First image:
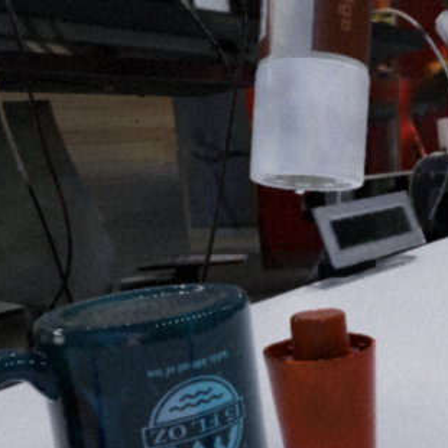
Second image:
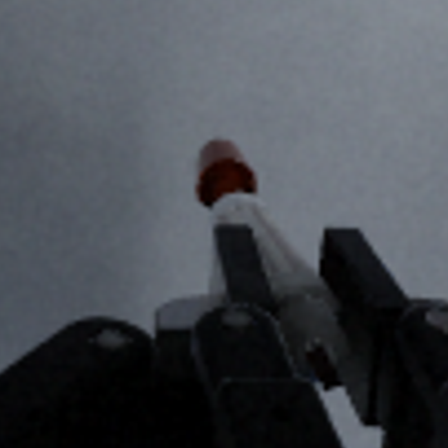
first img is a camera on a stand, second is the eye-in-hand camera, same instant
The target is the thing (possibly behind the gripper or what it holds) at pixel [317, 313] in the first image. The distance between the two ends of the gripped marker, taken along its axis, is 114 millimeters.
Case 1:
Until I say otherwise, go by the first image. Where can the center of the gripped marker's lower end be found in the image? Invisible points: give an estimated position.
[306, 182]
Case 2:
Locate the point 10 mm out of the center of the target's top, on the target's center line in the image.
[311, 252]
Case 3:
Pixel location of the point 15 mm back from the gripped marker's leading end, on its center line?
[312, 86]
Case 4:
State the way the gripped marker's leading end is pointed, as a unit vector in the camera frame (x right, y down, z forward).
[-0.06, 1.00, 0.04]
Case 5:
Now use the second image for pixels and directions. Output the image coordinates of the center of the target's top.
[229, 193]
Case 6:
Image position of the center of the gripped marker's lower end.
[238, 222]
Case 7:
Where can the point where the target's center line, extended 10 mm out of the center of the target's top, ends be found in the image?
[232, 207]
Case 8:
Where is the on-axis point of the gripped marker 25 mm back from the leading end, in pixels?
[250, 244]
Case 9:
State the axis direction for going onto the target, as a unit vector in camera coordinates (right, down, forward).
[-0.04, -0.40, 0.92]
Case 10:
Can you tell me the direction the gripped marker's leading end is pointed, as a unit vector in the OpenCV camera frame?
[-0.04, -0.18, 0.98]
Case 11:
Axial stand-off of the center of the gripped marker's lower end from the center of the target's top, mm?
21.0 mm
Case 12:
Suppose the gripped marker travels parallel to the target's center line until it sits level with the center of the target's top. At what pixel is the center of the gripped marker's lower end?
[230, 192]
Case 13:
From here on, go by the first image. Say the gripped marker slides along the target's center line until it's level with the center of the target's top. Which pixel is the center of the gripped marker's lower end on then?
[319, 313]
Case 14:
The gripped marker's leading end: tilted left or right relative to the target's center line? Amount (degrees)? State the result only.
9° left
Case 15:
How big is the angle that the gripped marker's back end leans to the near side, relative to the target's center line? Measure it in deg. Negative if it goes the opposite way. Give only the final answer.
-10
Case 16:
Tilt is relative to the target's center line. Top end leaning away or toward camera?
away
